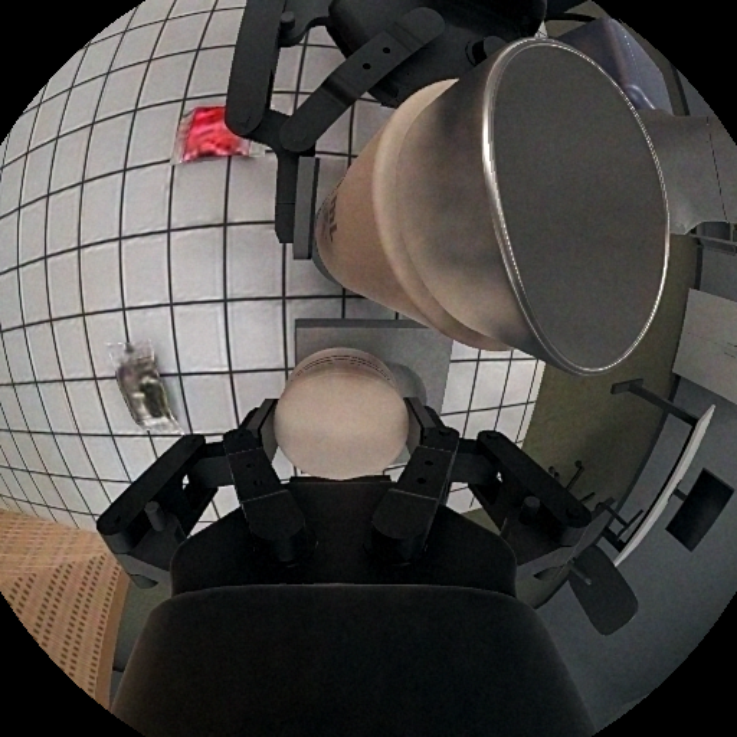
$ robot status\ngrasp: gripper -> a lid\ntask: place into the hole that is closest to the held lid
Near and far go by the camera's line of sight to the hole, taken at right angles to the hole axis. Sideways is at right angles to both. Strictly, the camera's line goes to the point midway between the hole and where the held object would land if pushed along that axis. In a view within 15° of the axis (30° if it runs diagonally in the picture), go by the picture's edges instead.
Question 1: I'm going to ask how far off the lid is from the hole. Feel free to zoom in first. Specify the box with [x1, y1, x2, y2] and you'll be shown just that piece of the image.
[170, 190, 540, 560]
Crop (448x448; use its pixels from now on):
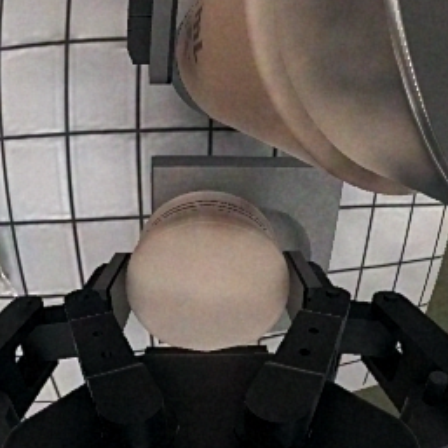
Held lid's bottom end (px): (207, 258)
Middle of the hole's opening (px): (255, 266)
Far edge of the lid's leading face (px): (237, 309)
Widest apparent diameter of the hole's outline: 122 px
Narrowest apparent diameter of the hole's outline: 101 px
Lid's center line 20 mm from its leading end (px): (207, 281)
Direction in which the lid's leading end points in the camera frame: [-0.08, -0.36, 0.93]
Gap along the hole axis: 18 mm
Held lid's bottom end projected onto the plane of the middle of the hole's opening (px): (200, 242)
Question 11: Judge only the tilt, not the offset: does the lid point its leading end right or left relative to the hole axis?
Right
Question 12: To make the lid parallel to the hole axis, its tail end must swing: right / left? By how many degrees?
Right, 10°
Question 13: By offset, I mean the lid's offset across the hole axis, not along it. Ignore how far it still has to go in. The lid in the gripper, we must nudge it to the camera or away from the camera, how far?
Away from the camera, 29 mm.
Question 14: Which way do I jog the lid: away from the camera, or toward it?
away
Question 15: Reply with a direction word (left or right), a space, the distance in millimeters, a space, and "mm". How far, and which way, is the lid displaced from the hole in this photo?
left 19 mm
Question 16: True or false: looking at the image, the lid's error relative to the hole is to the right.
False
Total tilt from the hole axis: 11°
